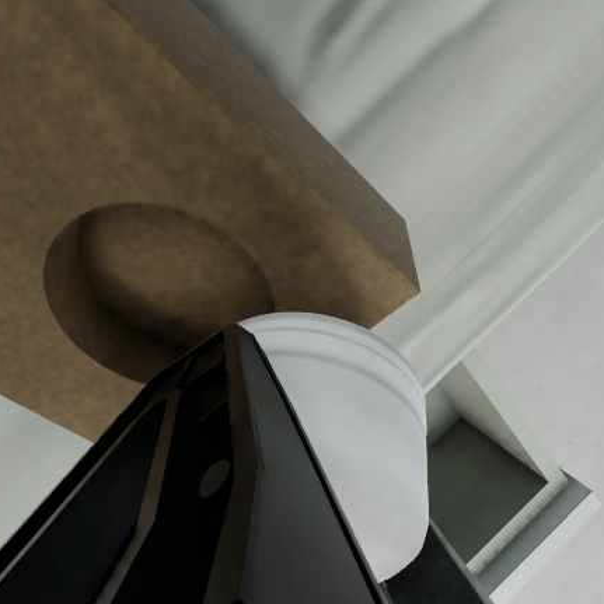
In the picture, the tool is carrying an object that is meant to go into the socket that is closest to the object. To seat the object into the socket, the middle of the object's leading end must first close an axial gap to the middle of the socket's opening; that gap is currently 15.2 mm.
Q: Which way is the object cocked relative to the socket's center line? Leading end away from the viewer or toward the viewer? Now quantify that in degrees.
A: toward, 6°
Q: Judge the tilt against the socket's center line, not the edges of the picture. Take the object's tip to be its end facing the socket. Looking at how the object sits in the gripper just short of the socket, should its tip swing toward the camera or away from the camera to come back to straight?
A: Its tip should swing 6° away from the camera.
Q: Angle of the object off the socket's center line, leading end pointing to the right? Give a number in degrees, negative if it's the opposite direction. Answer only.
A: 5
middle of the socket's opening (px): (162, 308)
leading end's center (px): (309, 399)
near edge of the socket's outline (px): (178, 208)
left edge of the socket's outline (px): (42, 276)
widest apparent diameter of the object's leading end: 231 px
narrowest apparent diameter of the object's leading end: 150 px
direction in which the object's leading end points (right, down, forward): [0.11, -0.65, 0.75]
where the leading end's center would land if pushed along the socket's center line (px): (314, 333)
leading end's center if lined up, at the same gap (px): (130, 372)
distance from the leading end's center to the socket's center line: 25 mm
